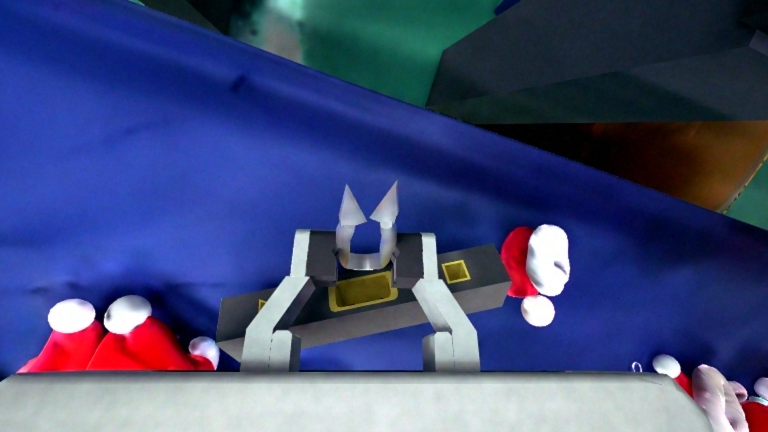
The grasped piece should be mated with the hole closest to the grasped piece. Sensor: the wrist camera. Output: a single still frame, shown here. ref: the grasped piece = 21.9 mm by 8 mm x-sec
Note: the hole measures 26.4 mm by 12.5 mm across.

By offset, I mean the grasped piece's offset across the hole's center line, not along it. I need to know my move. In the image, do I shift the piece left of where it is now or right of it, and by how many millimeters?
Left of it, 4.2 mm
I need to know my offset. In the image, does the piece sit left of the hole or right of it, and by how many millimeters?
Right of it, 4.2 mm
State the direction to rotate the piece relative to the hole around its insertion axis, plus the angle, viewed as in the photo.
counterclockwise, 9.4°
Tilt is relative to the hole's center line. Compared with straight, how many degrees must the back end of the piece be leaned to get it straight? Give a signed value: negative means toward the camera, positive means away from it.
+23.6°
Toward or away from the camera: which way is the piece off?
Away from the camera
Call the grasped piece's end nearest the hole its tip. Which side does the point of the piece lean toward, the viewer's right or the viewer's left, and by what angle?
The viewer's left, 2.9°
